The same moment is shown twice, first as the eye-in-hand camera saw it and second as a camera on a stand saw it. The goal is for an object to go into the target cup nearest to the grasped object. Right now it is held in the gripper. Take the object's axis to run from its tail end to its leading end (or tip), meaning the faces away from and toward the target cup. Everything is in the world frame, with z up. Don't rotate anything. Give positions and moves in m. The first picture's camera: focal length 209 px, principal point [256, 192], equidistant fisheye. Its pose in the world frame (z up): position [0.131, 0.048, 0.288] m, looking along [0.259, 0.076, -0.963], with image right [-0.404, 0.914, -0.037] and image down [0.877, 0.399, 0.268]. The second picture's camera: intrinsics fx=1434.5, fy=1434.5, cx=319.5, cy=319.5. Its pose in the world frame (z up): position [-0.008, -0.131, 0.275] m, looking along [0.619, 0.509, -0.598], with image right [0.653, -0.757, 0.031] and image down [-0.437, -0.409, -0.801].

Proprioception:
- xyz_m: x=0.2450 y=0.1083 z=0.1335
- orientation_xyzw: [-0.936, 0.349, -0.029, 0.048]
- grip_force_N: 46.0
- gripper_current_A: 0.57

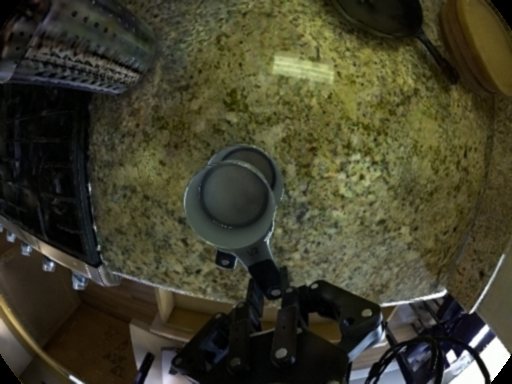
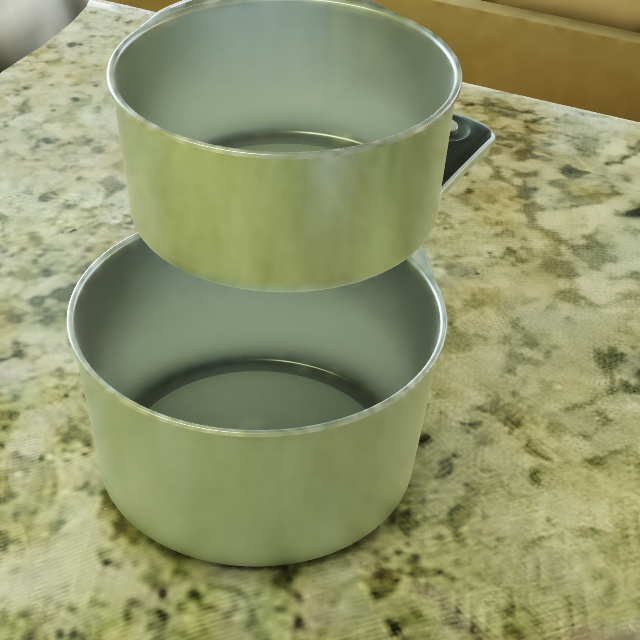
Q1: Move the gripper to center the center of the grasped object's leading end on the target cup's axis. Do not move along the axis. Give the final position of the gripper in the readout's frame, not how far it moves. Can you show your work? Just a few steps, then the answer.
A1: Now at x=0.2450 y=0.1083 z=0.1335
Move by x=-0.0042 y=0.0038 z=0.0000
x: 0.2450 - 0.0042 = 0.2408
y: 0.1083 + 0.0038 = 0.1121
z: 0.1335 + 0.0000 = 0.1335
Final answer: x=0.2408 y=0.1121 z=0.1335
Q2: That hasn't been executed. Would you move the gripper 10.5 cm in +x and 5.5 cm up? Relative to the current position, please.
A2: x=0.1050 y=0.0000 z=0.0550
